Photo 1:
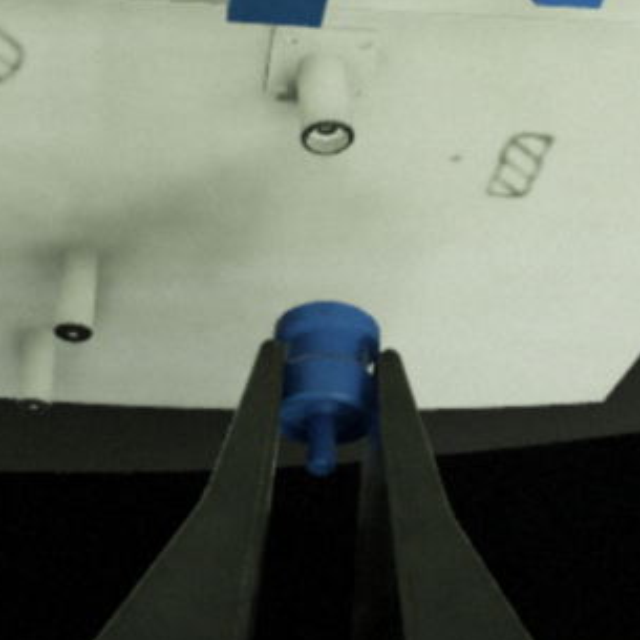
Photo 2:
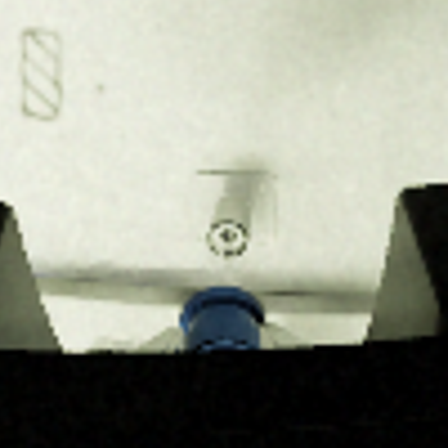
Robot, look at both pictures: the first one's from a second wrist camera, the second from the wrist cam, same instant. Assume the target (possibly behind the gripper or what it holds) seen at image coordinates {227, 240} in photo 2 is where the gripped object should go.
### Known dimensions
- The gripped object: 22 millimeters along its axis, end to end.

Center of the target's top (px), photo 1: (327, 140)
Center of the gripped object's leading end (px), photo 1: (327, 330)
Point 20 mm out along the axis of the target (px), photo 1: (336, 248)
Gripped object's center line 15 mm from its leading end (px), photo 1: (322, 422)
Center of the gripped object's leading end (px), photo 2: (222, 318)
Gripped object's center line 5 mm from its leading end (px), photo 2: (223, 335)
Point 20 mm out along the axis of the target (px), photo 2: (217, 283)
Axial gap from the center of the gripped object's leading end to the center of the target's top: 33.5 mm
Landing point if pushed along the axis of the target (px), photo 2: (238, 241)
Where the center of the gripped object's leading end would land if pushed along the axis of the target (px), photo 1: (313, 139)

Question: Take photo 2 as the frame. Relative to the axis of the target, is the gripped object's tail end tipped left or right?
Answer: Right

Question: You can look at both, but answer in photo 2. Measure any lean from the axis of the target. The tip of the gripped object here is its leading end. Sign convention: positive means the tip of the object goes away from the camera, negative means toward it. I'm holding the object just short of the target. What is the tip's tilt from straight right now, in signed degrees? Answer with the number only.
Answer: -7

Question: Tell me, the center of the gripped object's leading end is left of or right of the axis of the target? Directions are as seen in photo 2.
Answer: Right

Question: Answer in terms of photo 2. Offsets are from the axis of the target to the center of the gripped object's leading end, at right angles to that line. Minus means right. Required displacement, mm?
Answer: 2.1 mm

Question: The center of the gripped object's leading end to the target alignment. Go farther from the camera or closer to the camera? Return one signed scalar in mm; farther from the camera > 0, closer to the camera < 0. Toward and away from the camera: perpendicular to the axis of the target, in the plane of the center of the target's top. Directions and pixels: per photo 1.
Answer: 0.5
